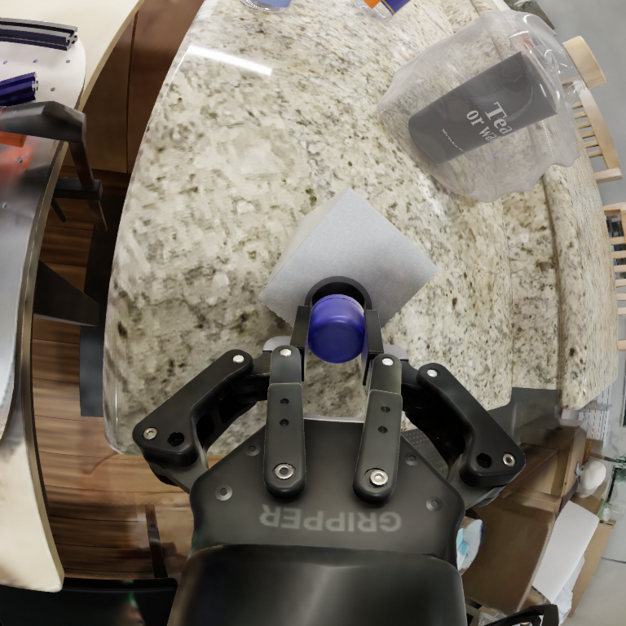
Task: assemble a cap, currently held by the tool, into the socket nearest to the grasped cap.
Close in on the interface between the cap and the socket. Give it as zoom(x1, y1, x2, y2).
zoom(280, 250, 390, 360)
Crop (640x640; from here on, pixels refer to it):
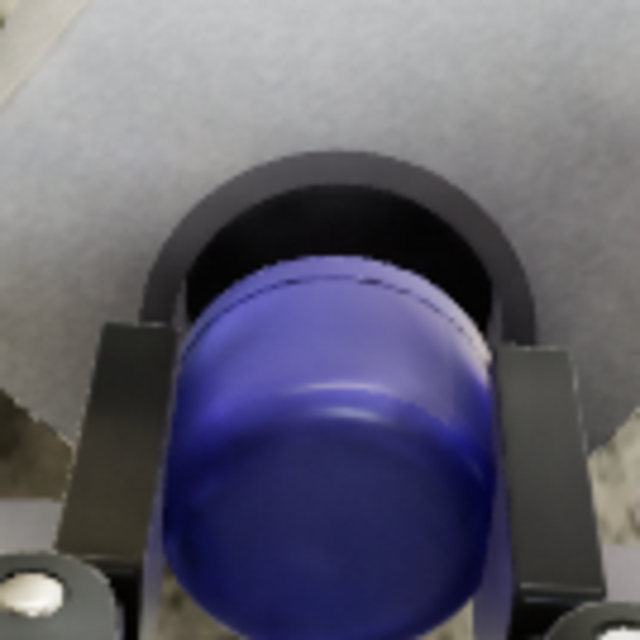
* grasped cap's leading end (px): (334, 396)
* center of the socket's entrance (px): (337, 341)
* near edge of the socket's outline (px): (341, 183)
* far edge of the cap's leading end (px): (330, 525)
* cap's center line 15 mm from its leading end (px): (331, 486)
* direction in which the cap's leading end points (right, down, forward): [0.08, -0.52, 0.85]
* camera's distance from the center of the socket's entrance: 18.2 cm
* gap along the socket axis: 6 mm
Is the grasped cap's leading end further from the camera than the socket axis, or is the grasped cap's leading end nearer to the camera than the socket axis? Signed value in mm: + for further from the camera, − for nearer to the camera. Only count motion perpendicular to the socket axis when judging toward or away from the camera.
3
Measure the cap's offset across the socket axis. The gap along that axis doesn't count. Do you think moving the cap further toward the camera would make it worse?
No
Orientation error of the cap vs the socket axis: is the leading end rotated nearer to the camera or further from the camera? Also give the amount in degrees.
10 deg nearer
